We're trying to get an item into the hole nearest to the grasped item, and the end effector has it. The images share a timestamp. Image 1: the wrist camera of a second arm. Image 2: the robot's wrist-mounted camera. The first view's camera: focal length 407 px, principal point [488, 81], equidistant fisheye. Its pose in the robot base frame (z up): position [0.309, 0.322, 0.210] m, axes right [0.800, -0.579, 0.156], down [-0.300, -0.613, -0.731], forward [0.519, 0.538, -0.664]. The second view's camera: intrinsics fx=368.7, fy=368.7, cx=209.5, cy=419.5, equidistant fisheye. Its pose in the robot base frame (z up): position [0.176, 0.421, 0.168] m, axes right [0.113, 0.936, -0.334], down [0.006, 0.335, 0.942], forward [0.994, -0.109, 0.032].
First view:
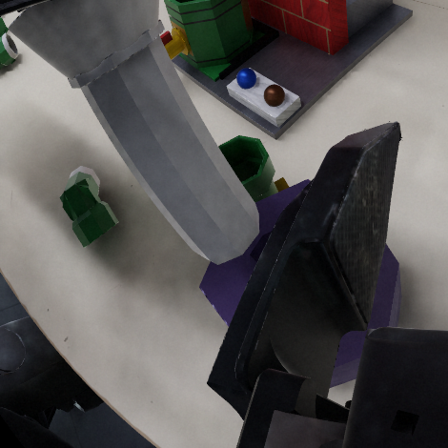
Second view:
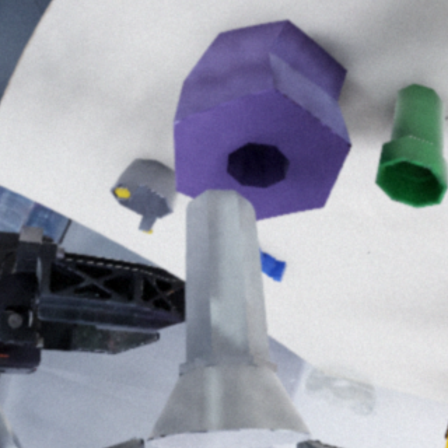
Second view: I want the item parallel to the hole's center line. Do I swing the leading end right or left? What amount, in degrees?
right, 5°

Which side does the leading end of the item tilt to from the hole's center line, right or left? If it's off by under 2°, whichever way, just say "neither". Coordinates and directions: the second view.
left

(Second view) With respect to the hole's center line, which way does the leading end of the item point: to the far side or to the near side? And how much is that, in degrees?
near side, 1°

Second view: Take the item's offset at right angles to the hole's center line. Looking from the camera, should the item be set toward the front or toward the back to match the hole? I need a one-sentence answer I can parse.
It should be set toward the back.

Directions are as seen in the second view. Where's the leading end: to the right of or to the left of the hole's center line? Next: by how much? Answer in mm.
left, 14 mm

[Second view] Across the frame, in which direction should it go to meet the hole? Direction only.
right
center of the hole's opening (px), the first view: [276, 253]
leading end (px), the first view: [231, 235]
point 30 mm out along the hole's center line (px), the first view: [230, 198]
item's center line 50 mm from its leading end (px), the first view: [132, 88]
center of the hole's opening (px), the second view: [257, 166]
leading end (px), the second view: [219, 209]
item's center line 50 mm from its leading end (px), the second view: [225, 342]
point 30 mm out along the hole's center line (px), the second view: [258, 220]
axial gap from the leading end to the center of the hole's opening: 28 mm
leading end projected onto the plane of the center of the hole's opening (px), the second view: [222, 160]
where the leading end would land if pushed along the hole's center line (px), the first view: [278, 284]
